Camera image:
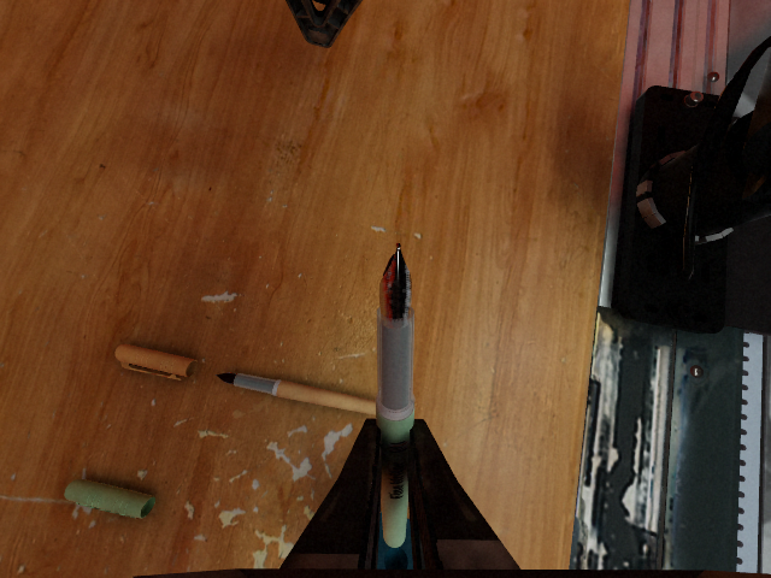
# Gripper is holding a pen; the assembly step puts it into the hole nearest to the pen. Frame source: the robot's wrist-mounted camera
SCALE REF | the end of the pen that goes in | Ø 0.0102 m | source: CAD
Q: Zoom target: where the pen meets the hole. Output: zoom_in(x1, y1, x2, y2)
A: zoom_in(300, 428, 450, 578)
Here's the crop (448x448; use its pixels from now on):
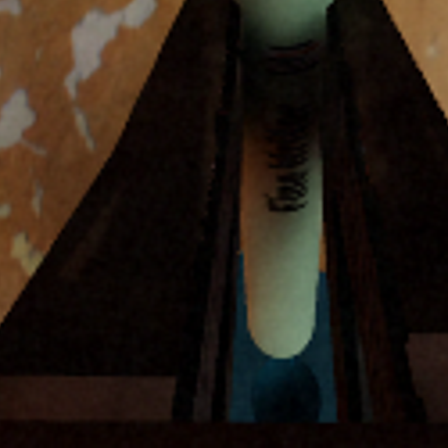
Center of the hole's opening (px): (286, 398)
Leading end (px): (281, 320)
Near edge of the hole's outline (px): (286, 444)
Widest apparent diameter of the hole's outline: 89 px
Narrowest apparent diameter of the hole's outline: 70 px
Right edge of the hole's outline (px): (321, 399)
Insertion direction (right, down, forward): [0.01, 0.92, 0.40]
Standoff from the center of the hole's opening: 25 mm
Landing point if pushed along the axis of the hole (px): (280, 414)
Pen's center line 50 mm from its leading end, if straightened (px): (281, 78)
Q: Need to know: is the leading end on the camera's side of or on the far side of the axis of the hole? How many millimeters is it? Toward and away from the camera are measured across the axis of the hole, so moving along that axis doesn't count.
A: Camera's side, 2 mm
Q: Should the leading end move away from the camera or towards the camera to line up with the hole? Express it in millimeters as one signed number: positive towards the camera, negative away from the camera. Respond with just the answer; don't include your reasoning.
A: -2
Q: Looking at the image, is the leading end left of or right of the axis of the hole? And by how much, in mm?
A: Left, 1 mm
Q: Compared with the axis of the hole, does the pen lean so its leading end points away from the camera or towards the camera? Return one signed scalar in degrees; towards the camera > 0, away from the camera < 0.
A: -4
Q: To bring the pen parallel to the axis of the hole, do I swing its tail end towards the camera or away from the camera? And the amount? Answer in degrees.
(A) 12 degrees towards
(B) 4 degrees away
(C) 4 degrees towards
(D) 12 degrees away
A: B
